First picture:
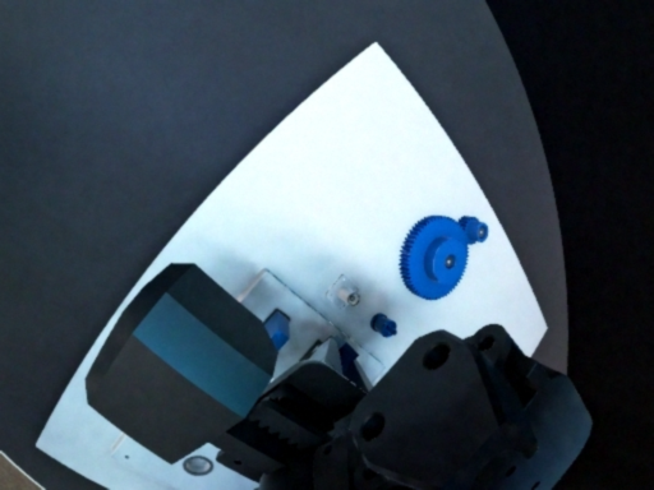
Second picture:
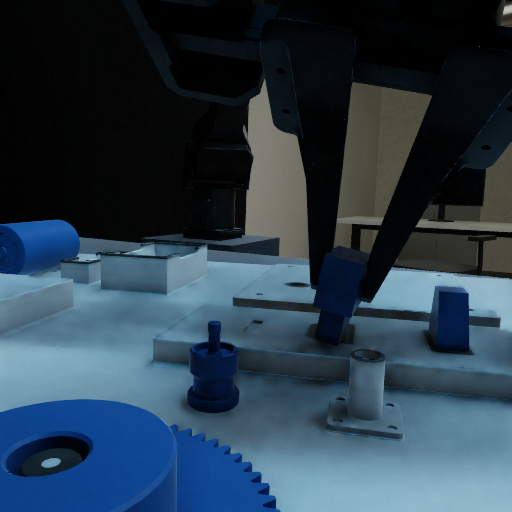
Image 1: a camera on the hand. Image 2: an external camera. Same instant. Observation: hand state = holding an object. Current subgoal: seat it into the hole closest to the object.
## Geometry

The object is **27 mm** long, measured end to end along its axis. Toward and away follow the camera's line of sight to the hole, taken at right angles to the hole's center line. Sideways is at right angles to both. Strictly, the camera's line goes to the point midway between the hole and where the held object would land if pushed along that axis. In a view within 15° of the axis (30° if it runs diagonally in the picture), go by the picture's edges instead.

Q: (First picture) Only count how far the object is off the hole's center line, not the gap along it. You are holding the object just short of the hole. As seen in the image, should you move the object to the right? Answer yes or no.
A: No

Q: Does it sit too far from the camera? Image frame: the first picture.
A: No.

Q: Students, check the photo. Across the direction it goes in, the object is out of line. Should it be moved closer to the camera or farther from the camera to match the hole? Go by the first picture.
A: Farther

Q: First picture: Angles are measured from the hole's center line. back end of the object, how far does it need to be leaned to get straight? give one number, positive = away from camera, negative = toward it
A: +11°

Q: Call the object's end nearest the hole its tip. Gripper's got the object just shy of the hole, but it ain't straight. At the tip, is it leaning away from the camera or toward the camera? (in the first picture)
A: Away

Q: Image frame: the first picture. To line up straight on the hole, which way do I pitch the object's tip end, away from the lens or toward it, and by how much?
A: Toward the lens, 11°
